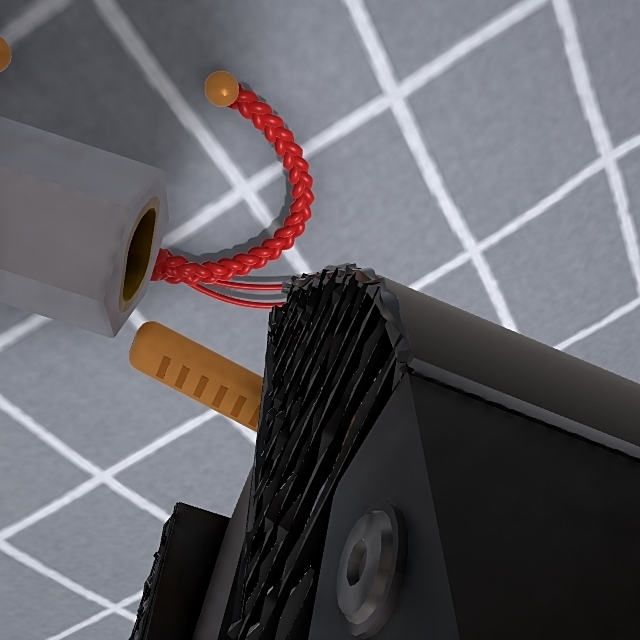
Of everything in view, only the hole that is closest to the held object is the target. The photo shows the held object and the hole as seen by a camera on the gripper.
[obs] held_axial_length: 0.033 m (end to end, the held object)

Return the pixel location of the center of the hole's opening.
x=139, y=255
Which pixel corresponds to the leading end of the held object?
x=134, y=339
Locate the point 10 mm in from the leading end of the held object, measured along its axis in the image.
x=205, y=376
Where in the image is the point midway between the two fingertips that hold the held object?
x=313, y=427
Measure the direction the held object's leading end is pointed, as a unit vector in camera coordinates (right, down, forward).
[-0.88, -0.47, -0.04]
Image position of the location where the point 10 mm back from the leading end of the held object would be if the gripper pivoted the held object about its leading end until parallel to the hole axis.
x=210, y=364
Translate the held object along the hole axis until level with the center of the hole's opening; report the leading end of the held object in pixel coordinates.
x=117, y=334
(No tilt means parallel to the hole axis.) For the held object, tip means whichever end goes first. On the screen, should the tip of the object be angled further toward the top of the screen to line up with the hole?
No
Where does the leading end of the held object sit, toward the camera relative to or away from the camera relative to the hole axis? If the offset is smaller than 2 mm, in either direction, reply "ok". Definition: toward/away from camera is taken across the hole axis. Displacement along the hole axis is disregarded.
away
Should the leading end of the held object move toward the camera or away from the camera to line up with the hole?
toward
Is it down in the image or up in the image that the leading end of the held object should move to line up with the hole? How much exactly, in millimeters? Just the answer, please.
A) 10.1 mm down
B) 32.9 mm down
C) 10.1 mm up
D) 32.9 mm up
C
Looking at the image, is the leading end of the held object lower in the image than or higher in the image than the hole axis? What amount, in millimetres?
10.1 mm lower
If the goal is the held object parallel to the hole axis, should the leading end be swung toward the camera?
no
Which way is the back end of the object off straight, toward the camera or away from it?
Away from the camera, by 2°.
